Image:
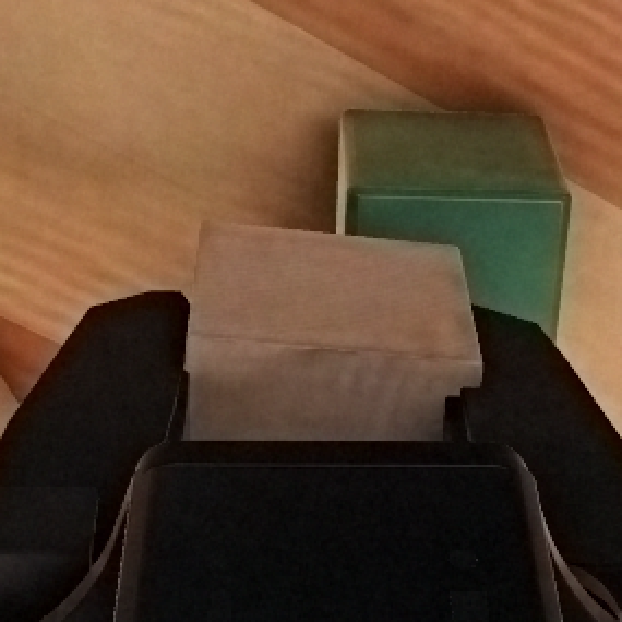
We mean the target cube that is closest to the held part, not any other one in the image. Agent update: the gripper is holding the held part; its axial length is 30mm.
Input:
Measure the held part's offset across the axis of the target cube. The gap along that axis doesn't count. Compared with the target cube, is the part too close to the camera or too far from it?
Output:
Too close
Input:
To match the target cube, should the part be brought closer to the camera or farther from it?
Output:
Farther
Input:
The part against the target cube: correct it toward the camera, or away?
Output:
away
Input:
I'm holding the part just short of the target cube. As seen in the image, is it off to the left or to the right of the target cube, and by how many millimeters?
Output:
To the left, 17 mm
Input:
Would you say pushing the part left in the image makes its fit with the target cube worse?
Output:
Yes
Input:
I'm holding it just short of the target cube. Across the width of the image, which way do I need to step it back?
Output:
To the right.
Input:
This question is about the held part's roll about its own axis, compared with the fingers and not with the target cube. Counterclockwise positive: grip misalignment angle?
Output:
-5°
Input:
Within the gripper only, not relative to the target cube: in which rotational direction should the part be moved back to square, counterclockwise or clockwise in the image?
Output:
Counterclockwise
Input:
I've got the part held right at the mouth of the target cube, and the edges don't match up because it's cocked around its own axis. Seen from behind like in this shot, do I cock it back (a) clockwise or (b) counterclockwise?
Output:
b
